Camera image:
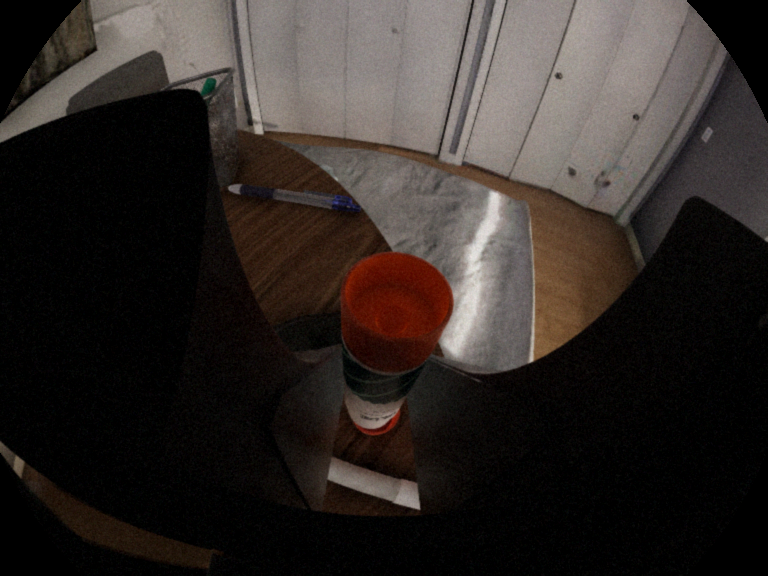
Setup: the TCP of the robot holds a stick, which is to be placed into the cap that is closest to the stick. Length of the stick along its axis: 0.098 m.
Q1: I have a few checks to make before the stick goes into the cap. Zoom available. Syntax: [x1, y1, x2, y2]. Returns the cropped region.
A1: [290, 330, 430, 470]
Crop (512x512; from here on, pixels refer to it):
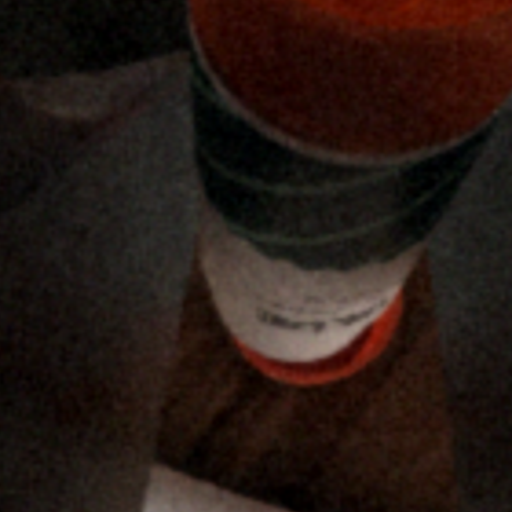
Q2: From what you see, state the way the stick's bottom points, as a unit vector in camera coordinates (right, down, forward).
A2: [-0.11, 0.63, 0.77]
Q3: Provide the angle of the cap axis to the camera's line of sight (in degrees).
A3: 7°
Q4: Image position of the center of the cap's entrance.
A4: (312, 292)
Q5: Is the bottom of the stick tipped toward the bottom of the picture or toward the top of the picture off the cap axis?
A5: down
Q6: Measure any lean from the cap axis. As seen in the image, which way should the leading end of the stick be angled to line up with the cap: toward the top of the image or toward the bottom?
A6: top
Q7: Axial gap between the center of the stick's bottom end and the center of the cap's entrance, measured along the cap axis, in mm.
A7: Can't tell exactly when looking along the axis: probably 0 to 6 mm. A look from the side would settle it.
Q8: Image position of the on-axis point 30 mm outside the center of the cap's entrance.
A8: (325, 264)
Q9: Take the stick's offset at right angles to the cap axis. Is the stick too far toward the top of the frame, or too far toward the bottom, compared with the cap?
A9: Too far toward the top
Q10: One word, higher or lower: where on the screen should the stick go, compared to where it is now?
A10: lower
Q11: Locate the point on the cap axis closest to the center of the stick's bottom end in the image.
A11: (313, 289)
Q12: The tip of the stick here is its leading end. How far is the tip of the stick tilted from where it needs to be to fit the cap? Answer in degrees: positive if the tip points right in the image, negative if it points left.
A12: -2°
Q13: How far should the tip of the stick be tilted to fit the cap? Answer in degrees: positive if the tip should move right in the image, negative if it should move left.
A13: +2°
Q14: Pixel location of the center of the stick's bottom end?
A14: (294, 282)
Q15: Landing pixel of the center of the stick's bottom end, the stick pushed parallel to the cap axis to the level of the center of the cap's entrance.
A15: (293, 285)
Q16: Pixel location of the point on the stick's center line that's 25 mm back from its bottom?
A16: (308, 229)
